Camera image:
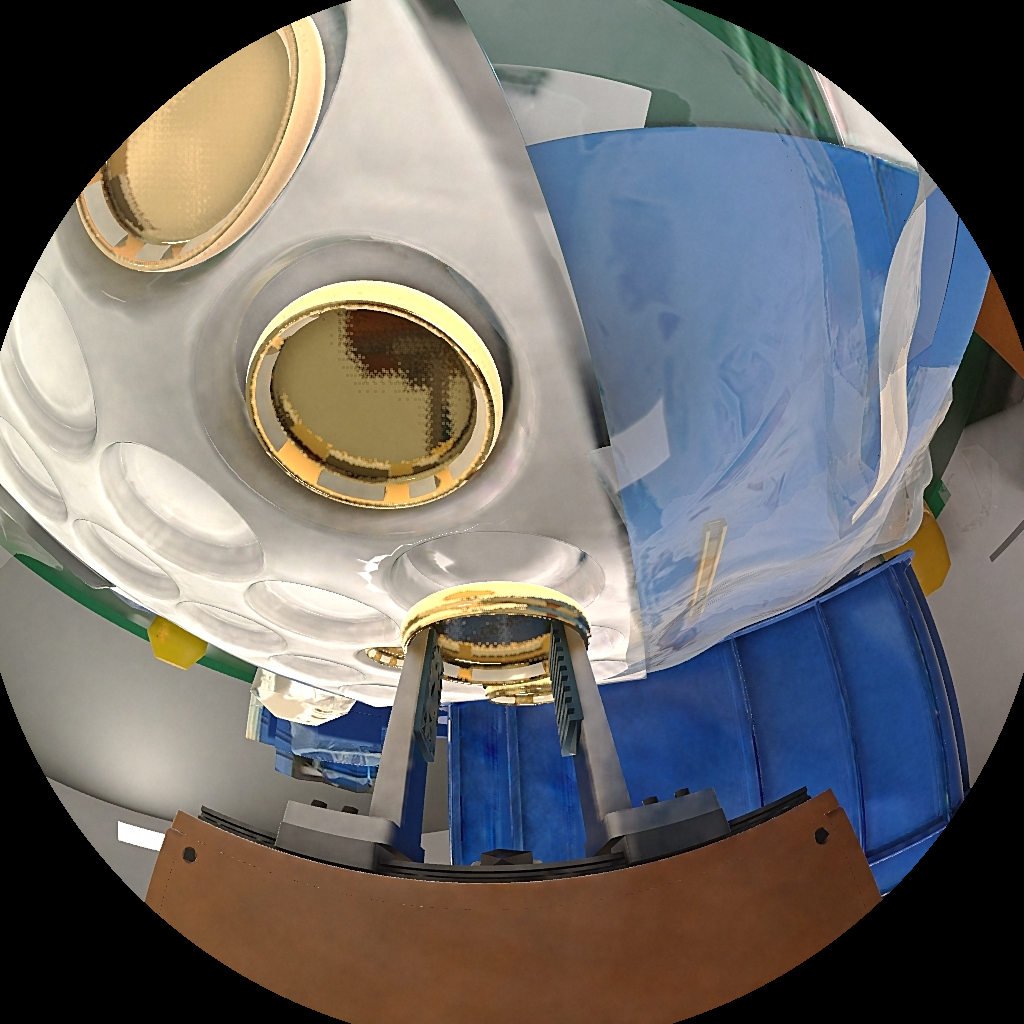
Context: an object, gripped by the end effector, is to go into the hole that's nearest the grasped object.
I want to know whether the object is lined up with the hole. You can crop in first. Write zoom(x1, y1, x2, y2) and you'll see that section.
zoom(270, 350, 700, 780)
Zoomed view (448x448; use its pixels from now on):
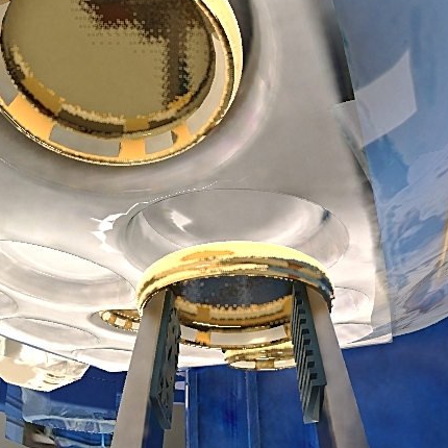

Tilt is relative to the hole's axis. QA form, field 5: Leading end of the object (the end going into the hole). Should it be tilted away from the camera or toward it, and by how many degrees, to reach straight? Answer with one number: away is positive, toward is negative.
-8°

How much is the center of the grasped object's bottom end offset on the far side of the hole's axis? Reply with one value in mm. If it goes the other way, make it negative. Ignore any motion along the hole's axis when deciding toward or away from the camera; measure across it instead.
-4.0

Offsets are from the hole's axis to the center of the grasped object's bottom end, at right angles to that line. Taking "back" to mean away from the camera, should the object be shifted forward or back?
back
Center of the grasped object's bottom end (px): (235, 291)
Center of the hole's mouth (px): (235, 254)
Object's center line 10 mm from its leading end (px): (236, 317)
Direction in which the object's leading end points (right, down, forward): [-0.05, -0.70, 0.71]
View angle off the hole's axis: 65°
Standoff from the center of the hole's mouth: 16.2 mm
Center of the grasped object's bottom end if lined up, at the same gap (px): (237, 295)
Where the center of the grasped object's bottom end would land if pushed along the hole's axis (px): (233, 250)
